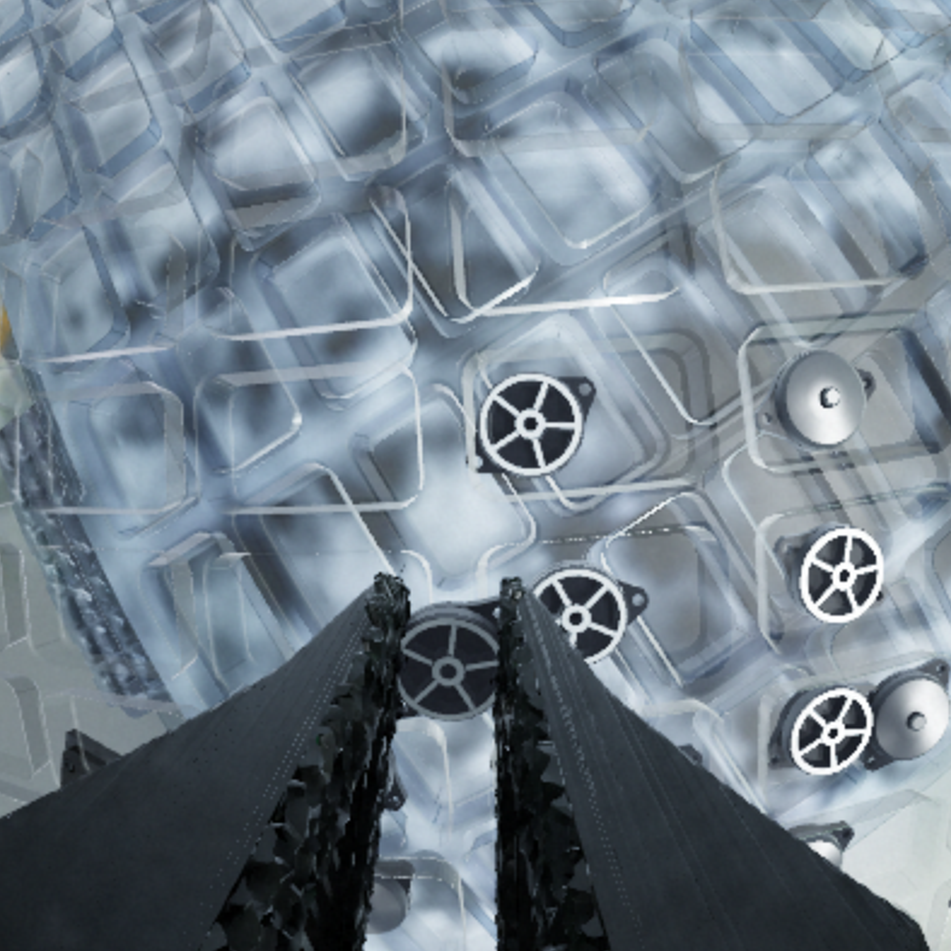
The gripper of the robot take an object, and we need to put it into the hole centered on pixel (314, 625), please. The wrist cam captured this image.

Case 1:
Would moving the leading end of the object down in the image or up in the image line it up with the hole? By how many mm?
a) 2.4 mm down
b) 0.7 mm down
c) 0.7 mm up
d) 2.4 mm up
d

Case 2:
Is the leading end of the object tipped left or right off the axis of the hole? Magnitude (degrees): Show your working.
Leading end at (450, 656)
10 mm back along its center line: (447, 680)
If it were straight, that would be at (441, 674)
The difference has a component of 5.3 px right
At about 6.79 px/mm, that's 5.3 / 6.79 = 0.8 mm
Its tail end leans asin(0.8 / 10) = 5° that way, so its leading end points left
Answer: Left, 5°

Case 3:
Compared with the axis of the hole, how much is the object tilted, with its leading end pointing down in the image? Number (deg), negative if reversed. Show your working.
Leading end at (450, 656)
10 mm back along its center line: (447, 680)
If it were straight, that would be at (441, 674)
The difference has a component of 5.8 px down in the image
At about 6.25 px/mm, that's 5.8 / 6.25 = 0.9 mm
Its tail end leans asin(0.9 / 10) = 5° that way, so its leading end points up in the image
Answer: -5
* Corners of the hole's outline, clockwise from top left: (203, 551), (426, 548), (438, 697), (218, 688)
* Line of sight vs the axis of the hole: 24°
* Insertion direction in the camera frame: [0.09, 0.17, 0.98]
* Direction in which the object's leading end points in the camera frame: [0.01, 0.08, 1.00]
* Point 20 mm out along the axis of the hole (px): (269, 654)
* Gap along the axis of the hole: 5.1 mm
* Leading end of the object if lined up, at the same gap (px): (304, 632)
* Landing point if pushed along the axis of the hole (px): (454, 647)
